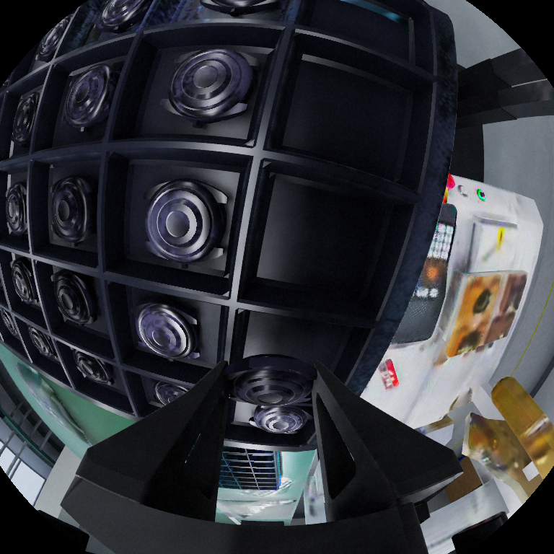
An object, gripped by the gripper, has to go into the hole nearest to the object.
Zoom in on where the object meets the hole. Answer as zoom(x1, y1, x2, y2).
zoom(130, 130, 470, 470)
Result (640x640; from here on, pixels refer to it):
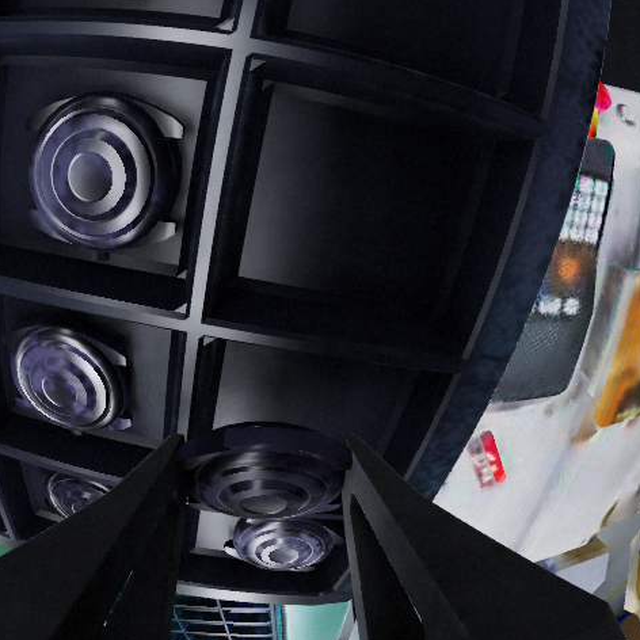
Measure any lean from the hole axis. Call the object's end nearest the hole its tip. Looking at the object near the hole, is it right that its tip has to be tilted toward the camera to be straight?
No
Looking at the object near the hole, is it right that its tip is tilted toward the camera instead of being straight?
Yes
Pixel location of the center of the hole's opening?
(310, 446)
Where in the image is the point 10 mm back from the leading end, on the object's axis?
(264, 495)
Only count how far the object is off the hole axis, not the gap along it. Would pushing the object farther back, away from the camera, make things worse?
No
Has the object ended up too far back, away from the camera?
No
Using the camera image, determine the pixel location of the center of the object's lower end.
(264, 460)
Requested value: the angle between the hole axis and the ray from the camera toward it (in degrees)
44
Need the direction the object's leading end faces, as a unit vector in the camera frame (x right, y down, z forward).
[-0.01, -0.59, 0.80]
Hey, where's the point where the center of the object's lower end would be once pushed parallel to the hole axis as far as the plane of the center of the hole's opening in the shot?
(264, 436)
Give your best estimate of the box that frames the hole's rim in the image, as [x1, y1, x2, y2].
[182, 335, 460, 516]
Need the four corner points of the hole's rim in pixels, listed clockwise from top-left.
(200, 335), (460, 374), (386, 516), (182, 495)
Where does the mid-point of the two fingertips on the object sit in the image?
(264, 454)
